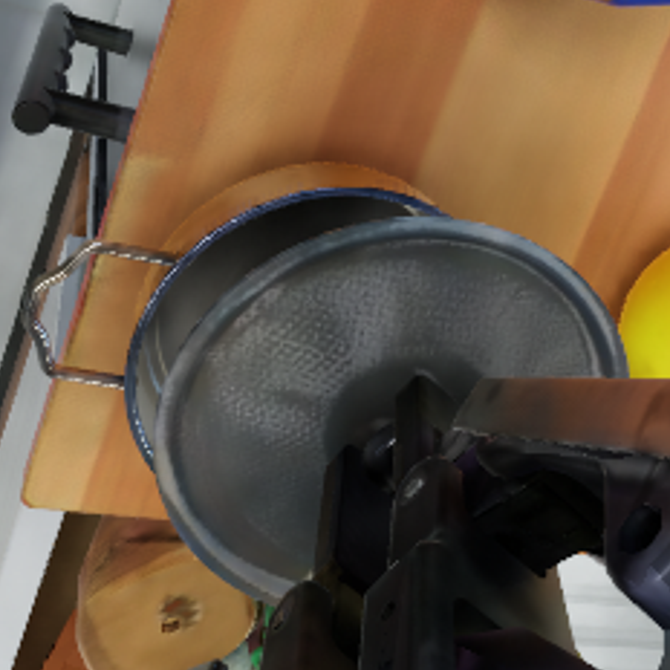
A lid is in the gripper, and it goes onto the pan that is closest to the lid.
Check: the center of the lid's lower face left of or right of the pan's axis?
Right

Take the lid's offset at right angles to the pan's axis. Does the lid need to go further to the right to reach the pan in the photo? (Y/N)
N

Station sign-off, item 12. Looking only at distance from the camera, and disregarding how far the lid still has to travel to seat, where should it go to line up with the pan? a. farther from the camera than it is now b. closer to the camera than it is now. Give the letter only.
a

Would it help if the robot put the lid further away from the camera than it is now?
Yes

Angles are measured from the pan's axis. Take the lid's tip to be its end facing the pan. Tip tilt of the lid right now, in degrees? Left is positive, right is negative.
-8°

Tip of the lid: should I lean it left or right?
Left.
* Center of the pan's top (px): [331, 369]
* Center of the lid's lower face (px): [402, 428]
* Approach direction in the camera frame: [-0.34, -0.31, 0.89]
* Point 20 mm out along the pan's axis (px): [348, 414]
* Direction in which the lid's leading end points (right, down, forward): [-0.21, -0.34, 0.92]
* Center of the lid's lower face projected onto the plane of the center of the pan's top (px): [351, 320]
